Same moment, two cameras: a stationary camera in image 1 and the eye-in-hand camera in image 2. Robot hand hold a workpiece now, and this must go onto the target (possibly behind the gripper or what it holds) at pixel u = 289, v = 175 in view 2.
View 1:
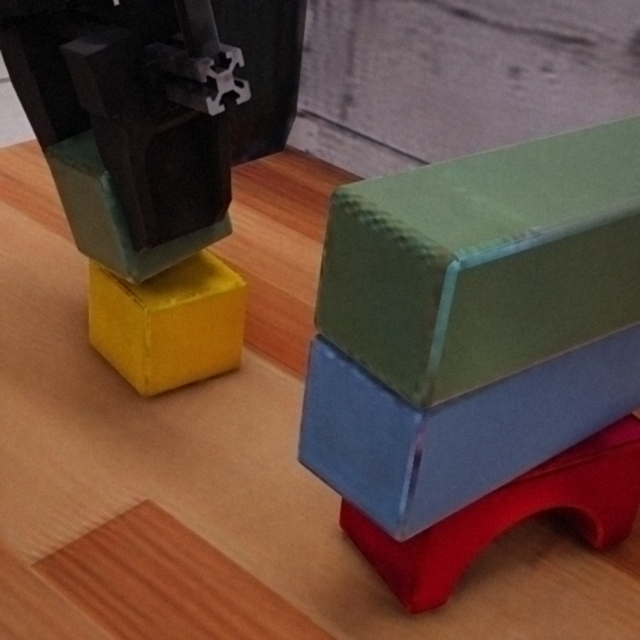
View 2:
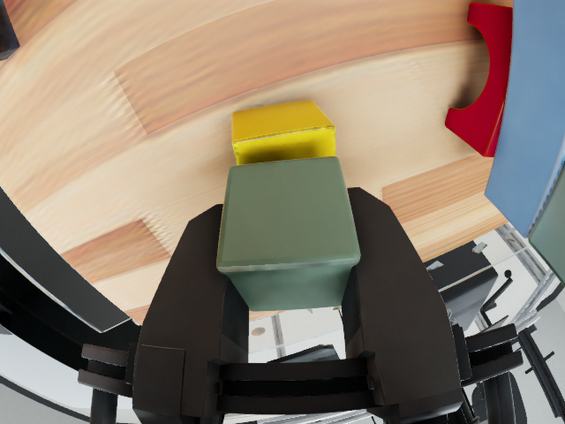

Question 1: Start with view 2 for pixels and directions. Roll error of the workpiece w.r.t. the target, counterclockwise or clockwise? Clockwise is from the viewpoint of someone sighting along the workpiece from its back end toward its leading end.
Counterclockwise
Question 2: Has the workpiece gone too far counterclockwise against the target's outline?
Yes
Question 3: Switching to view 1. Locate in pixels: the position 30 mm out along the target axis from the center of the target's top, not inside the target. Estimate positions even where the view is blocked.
[171, 156]
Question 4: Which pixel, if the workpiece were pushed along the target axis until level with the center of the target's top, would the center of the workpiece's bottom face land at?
[155, 266]
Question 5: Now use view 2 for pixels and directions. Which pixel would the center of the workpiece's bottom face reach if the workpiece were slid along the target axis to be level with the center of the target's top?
[285, 183]
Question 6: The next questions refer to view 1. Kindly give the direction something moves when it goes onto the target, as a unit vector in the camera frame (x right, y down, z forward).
[-0.10, 0.85, 0.52]
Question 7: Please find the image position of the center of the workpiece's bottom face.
[156, 244]
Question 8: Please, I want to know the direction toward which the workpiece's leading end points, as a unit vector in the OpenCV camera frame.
[0.18, 0.83, 0.52]
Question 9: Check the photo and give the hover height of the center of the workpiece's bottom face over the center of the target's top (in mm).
6.3 mm
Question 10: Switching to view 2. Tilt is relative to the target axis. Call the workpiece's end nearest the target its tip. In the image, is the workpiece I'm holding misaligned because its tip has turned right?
Yes
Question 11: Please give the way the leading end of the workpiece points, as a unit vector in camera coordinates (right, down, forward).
[-0.02, -0.80, 0.60]
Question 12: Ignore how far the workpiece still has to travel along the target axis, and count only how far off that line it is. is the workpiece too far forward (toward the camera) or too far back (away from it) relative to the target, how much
too far back, 2.3 mm
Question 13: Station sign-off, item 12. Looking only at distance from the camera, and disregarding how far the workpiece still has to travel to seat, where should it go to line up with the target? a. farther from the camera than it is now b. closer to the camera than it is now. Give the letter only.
b
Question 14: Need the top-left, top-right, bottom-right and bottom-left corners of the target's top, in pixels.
[230, 140], [337, 123], [336, 205], [249, 221]
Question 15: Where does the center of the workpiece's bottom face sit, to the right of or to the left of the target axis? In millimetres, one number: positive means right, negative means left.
-2.1
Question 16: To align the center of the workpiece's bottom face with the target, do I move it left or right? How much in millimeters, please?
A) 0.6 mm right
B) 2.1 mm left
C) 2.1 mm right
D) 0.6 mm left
C
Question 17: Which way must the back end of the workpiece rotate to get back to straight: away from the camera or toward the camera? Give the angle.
Toward the camera, 12°
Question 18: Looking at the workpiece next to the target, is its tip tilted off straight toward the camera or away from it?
Its tip is tilted off toward the camera.
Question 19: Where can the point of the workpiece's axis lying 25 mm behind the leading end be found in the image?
[292, 276]
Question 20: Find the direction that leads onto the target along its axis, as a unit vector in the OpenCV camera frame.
[-0.16, -0.62, 0.77]
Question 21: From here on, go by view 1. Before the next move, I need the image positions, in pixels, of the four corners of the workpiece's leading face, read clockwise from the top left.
[76, 254], [174, 205], [237, 234], [135, 288]
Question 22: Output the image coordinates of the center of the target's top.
[168, 267]
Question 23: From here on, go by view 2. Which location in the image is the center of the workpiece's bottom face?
[288, 195]
